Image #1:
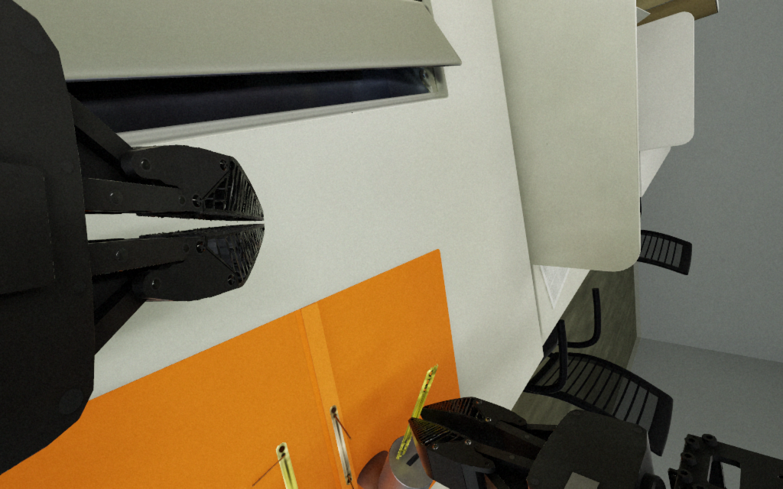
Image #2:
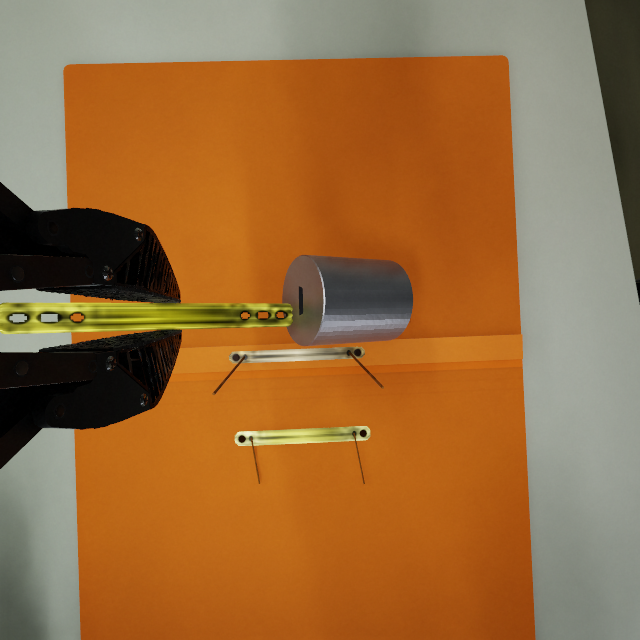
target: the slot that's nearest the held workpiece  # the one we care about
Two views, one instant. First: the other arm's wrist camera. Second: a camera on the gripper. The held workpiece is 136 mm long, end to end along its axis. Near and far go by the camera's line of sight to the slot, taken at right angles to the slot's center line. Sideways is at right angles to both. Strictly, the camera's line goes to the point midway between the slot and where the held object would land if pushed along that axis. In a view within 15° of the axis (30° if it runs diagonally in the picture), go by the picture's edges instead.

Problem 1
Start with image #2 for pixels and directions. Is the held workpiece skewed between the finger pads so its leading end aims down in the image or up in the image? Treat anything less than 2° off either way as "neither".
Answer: neither
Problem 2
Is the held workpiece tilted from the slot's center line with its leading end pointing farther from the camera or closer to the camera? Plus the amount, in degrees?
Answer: 1° closer
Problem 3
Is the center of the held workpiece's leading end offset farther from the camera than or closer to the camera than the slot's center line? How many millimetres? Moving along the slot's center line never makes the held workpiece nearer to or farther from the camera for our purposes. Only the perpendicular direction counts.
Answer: 10.1 mm farther
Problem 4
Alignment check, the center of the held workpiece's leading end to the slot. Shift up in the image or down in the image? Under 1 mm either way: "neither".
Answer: Up
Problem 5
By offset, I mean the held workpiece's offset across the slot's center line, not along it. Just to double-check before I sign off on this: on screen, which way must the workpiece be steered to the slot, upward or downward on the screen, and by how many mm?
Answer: Upward, 8.1 mm
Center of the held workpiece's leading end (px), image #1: [400, 456]
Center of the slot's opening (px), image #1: [413, 459]
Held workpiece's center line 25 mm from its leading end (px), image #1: [406, 442]
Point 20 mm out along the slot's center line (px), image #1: [417, 449]
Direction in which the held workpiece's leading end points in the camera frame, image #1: [-0.19, 0.85, 0.48]
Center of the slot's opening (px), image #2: [300, 300]
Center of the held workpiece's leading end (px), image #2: [292, 315]
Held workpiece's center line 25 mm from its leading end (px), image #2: [251, 315]
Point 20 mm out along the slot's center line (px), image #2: [267, 300]
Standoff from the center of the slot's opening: 0.6 mm
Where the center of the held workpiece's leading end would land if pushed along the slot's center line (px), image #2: [293, 314]
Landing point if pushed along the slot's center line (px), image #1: [400, 456]
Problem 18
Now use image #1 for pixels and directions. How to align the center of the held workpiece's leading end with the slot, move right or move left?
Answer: Right
